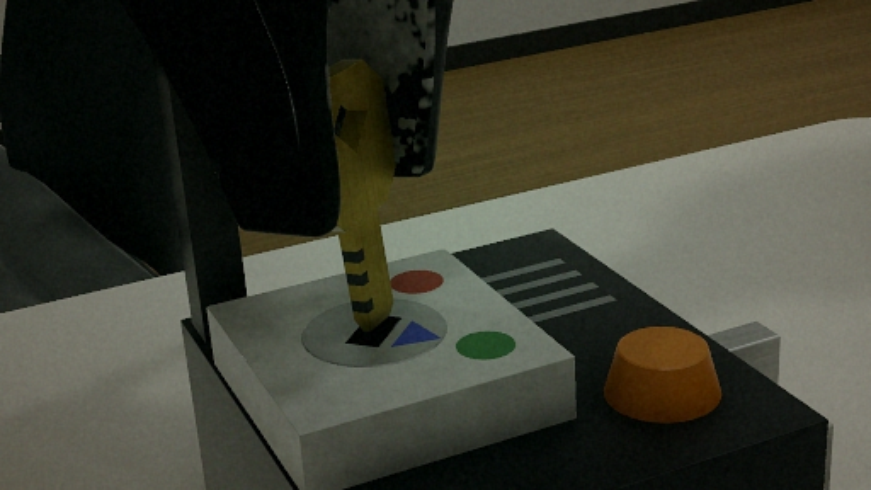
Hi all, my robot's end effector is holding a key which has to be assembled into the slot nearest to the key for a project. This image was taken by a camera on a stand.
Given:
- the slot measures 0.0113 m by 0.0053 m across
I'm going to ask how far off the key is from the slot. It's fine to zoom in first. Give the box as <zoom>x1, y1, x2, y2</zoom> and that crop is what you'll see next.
<zoom>220, 180, 470, 430</zoom>
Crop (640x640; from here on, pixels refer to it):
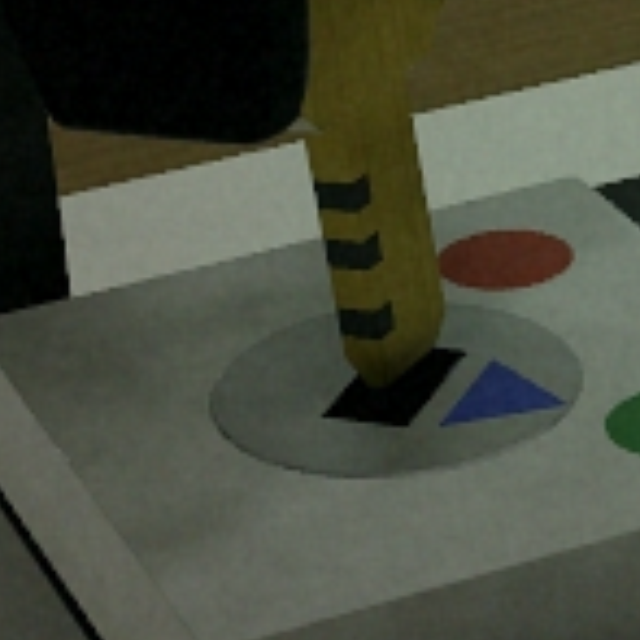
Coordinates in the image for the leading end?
x=401, y=366
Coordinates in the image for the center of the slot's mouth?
x=396, y=383
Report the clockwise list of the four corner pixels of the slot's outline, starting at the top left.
x=390, y=346, x=459, y=354, x=402, y=423, x=331, y=414
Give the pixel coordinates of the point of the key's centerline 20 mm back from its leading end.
x=360, y=138
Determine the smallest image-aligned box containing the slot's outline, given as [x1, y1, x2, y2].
[331, 346, 459, 423]
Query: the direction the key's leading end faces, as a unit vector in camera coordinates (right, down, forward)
[0.15, 0.91, 0.38]
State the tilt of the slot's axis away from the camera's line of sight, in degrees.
62.6
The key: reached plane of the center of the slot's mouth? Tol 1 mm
Yes
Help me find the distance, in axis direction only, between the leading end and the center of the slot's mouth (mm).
0.4
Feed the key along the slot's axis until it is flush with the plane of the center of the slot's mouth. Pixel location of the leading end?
x=402, y=370
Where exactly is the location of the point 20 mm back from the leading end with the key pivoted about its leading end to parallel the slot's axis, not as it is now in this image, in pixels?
x=382, y=139
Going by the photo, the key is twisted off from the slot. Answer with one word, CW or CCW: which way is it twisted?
CW
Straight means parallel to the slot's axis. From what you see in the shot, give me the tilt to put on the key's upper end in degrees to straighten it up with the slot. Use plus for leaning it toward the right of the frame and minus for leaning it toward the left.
4.8°
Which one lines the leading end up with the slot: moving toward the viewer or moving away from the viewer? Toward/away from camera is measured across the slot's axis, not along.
Toward
